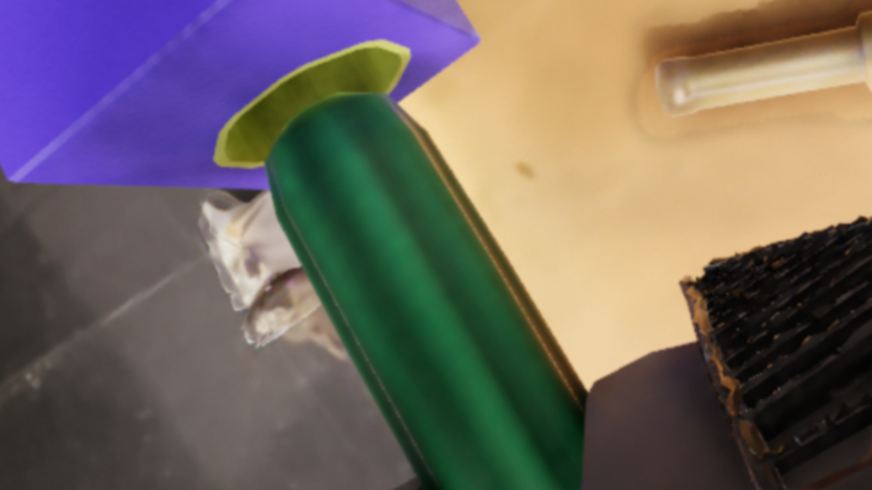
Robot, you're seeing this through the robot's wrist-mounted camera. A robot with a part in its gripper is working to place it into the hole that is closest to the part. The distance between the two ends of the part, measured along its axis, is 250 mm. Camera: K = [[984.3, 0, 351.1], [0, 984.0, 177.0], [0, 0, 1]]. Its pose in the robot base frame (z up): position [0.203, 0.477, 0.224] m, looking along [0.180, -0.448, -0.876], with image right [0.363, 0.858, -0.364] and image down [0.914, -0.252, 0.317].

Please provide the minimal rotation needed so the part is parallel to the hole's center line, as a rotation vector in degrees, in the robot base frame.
[1, -5, 3]
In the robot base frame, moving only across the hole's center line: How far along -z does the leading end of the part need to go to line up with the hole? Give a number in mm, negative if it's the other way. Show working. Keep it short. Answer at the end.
Move right ≈ 0.0 mm, along [-0.14, 0.87, -0.47]
Move to the far side ≈ 1.8 mm, along [0.43, -0.38, -0.82]
z: 0.0 × -0.47 + 1.8 × -0.82 = -1.5 mm
Final answer: +1.5
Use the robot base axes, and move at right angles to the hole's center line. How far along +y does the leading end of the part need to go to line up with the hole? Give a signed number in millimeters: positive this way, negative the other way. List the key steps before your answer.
Move right ≈ 0.0 mm, along [-0.14, 0.87, -0.47]
Move to the far side ≈ 1.8 mm, along [0.43, -0.38, -0.82]
y: 0.0 × 0.87 + 1.8 × -0.38 = -0.7 mm
Final answer: -0.7
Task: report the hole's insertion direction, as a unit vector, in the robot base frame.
[-0.89, -0.32, -0.32]
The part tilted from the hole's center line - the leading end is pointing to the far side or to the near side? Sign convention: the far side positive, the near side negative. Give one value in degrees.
-6
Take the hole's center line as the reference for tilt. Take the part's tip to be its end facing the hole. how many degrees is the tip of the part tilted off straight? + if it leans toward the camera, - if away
+6°
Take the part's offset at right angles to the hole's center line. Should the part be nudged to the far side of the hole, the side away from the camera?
Yes
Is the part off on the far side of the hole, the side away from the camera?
No
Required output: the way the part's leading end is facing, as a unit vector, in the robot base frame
[-0.93, -0.28, -0.23]
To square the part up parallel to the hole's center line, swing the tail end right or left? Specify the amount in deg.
0°
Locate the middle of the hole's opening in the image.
(313, 108)
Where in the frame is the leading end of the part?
(315, 112)
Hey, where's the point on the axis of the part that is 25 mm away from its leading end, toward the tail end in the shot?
(409, 274)
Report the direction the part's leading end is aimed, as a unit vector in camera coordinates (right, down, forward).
[-0.49, -0.86, 0.16]
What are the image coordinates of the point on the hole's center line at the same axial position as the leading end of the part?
(318, 116)
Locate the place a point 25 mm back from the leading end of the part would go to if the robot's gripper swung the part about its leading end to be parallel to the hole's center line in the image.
(407, 273)
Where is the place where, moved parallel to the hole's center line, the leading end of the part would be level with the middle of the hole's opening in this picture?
(311, 104)
